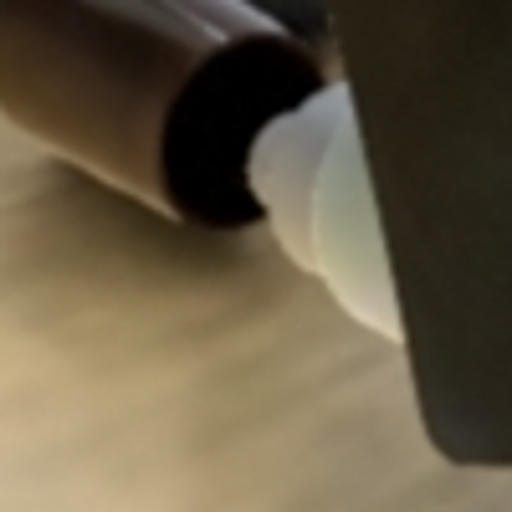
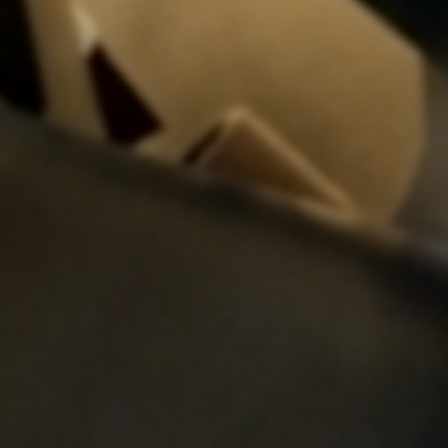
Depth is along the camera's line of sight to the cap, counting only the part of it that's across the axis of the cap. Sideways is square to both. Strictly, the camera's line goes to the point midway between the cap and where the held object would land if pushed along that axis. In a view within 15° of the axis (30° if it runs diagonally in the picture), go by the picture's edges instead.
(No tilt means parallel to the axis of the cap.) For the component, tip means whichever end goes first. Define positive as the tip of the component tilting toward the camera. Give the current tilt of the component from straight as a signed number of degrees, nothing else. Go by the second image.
-13
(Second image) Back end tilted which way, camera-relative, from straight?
Toward the camera.
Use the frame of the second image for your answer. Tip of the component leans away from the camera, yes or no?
Yes
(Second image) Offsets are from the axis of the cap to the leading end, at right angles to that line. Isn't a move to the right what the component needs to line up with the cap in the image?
No
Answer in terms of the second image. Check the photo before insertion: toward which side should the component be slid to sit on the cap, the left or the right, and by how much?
The left, 2.1 mm
